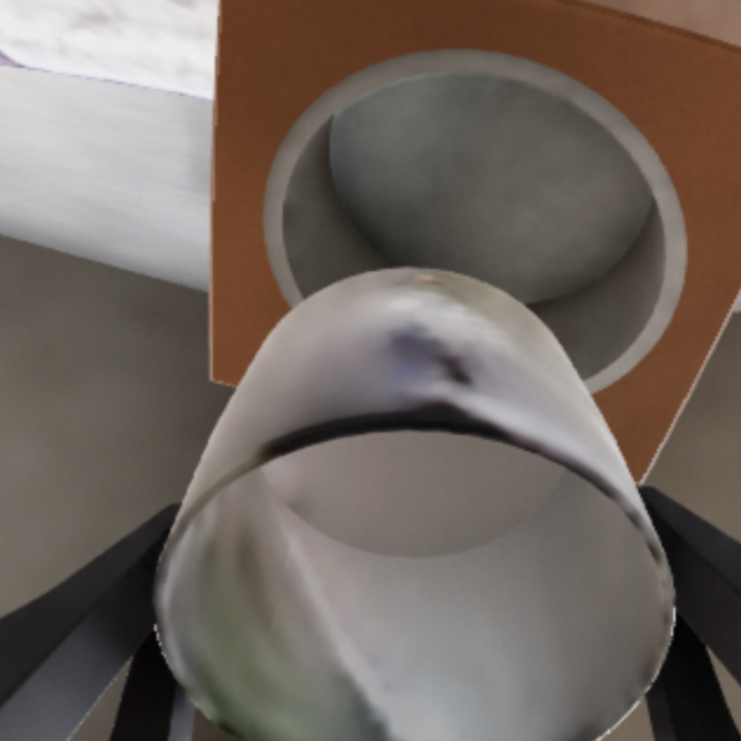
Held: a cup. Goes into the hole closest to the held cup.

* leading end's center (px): (413, 423)
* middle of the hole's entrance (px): (471, 256)
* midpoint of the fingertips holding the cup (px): (412, 532)
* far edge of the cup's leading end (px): (389, 552)
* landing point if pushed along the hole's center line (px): (432, 350)

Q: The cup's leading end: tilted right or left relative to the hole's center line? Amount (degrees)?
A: left, 8.0°

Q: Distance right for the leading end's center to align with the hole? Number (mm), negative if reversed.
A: 3

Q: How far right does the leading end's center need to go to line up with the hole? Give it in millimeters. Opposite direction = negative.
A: 3

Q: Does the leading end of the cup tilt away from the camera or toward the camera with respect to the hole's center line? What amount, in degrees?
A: away, 15.7°

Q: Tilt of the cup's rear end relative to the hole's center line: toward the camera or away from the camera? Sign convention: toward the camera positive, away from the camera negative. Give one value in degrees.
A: 15.7

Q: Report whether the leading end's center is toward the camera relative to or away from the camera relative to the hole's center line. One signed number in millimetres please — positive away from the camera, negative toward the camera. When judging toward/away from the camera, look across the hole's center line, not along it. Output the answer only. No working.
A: 23

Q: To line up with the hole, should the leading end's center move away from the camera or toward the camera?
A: toward
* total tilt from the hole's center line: 17.6°
